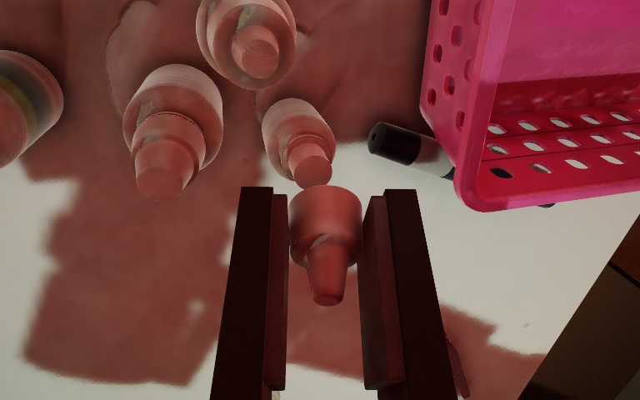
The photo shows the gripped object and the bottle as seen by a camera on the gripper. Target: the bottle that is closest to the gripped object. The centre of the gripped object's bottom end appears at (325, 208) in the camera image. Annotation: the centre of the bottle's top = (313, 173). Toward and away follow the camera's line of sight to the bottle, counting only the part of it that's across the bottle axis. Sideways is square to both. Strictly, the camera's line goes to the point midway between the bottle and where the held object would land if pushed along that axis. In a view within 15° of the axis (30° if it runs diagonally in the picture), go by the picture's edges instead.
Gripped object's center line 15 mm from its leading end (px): (326, 258)
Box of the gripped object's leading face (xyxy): [288, 183, 361, 230]
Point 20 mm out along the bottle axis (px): (327, 204)
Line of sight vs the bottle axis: 29 degrees
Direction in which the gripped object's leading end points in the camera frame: [-0.02, -0.76, 0.65]
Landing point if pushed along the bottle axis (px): (304, 163)

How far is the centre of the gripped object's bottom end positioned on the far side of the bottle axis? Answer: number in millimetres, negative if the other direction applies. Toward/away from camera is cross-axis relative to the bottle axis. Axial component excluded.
-5

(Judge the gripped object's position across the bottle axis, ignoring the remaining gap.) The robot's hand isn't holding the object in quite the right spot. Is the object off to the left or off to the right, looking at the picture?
It's off to the left.

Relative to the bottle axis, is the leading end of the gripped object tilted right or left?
Right

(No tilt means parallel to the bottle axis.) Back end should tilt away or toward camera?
toward
